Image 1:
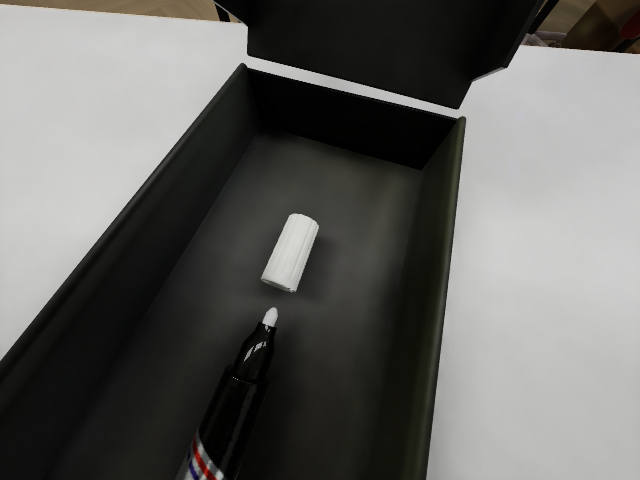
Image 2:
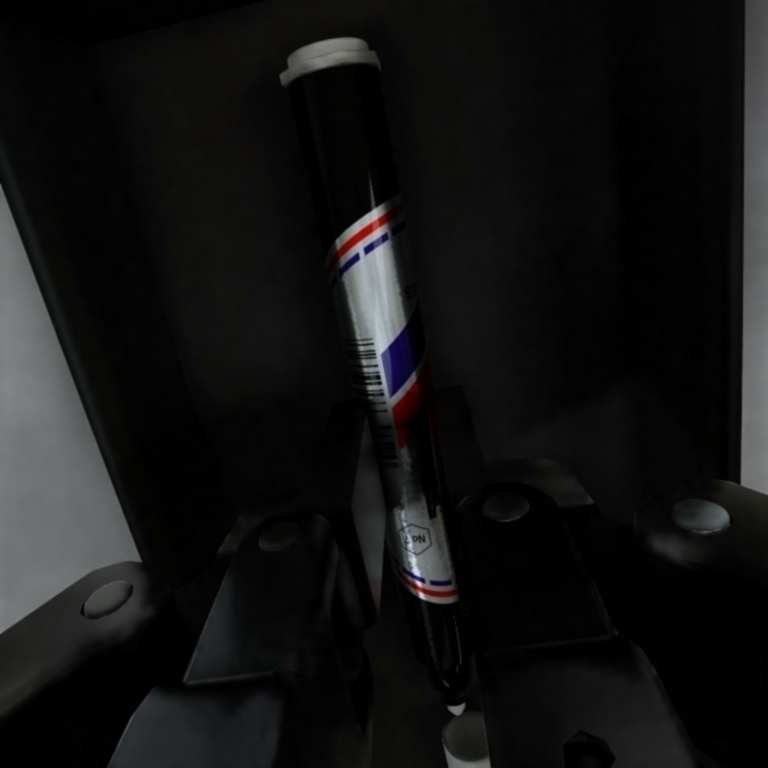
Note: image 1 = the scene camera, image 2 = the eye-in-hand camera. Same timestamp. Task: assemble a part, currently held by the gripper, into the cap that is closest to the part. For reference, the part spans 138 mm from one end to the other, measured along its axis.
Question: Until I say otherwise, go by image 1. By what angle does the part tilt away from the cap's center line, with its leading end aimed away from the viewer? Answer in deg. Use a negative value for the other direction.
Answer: 0

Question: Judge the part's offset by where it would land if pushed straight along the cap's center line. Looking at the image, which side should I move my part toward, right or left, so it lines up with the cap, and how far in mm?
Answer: Left, 1.8 mm

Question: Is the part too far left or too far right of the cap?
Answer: right

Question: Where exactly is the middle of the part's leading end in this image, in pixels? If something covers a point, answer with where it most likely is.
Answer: [274, 307]

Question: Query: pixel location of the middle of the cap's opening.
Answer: [277, 286]

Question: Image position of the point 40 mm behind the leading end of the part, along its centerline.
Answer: [218, 447]

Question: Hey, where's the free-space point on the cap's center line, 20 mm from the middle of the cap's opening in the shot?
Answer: [254, 343]

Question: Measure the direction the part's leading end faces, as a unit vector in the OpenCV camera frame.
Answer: [0.32, -0.88, 0.36]

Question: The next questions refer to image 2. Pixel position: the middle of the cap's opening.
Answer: [470, 733]

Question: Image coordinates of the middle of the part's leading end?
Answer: [457, 713]

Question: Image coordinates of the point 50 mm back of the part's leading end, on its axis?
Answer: [422, 531]

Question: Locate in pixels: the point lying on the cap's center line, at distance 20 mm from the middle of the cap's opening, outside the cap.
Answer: [457, 668]

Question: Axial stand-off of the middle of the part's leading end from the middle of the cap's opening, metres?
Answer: 0.0071 m

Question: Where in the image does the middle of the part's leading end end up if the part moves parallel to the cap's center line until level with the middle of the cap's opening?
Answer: [462, 735]

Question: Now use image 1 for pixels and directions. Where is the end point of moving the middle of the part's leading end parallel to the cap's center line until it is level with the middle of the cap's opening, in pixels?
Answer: [282, 287]
